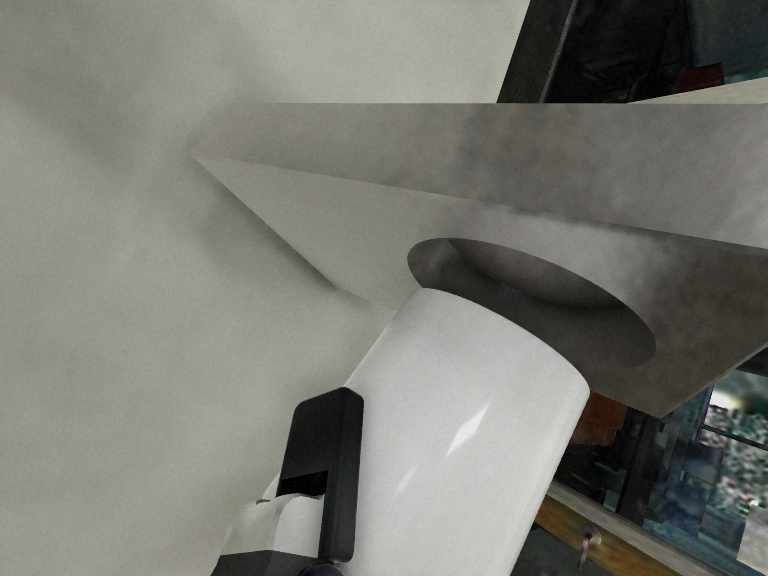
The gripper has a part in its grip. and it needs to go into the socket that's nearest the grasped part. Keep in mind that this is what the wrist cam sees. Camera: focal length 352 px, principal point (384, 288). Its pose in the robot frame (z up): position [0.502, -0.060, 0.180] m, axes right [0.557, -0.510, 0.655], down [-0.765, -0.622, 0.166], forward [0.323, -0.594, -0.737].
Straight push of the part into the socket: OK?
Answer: Not yet. Swing the part's tail end 5.2° right, pivoting on its leading end. Shift the part 1 mm right and 21 mm towards the camera. Then slide it straight in.
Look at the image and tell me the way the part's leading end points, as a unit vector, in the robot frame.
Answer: [0.99, 0.10, 0.08]
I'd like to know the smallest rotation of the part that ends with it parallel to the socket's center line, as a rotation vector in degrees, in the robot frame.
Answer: [-1, 5, 2]
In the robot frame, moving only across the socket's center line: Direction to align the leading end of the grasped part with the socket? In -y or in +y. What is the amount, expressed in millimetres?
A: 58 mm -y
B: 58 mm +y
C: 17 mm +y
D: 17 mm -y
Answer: C
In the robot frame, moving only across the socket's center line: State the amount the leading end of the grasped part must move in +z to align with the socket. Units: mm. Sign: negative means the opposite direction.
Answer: 11
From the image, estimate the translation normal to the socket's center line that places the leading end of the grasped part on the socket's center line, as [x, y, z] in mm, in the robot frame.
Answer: [-2.3, 17.0, 11.4]
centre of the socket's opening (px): (511, 309)
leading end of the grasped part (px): (491, 342)
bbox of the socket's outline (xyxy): [407, 238, 656, 368]
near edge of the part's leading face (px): (502, 314)
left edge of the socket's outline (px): (407, 264)
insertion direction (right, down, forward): [0.48, -0.84, 0.24]
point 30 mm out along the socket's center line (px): (468, 401)
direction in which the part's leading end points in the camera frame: [0.56, -0.80, 0.20]
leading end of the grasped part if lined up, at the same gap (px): (502, 328)
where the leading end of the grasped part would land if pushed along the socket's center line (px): (498, 325)
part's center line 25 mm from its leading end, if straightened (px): (460, 408)
